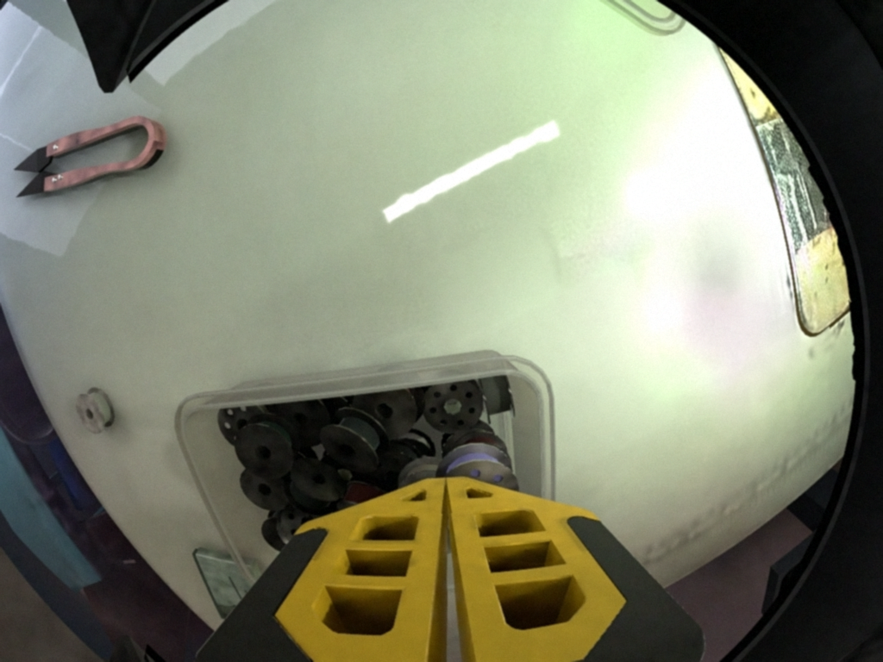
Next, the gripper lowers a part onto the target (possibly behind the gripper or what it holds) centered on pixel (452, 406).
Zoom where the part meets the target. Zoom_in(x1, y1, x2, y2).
zoom_in(370, 330, 560, 520)
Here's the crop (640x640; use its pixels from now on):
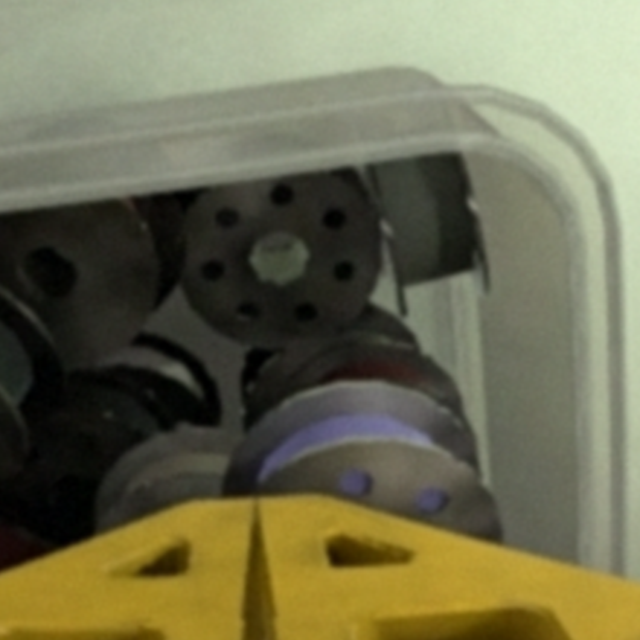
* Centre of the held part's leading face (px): (352, 494)
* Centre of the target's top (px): (279, 258)
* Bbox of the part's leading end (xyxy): [221, 382, 480, 596]
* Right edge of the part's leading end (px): (481, 470)
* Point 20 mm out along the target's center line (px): (292, 352)
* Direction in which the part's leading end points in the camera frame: [-0.04, -0.22, 0.98]
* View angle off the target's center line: 24.5 degrees

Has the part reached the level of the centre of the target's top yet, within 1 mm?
No
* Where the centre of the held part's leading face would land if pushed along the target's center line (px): (317, 308)

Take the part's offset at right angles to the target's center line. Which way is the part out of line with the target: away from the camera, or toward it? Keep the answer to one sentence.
It is out of line away from the camera.

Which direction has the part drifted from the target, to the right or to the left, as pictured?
It has drifted to the right.

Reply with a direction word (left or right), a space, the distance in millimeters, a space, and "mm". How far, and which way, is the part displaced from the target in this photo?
right 3 mm

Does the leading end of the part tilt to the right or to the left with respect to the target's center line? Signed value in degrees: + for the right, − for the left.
-0.6
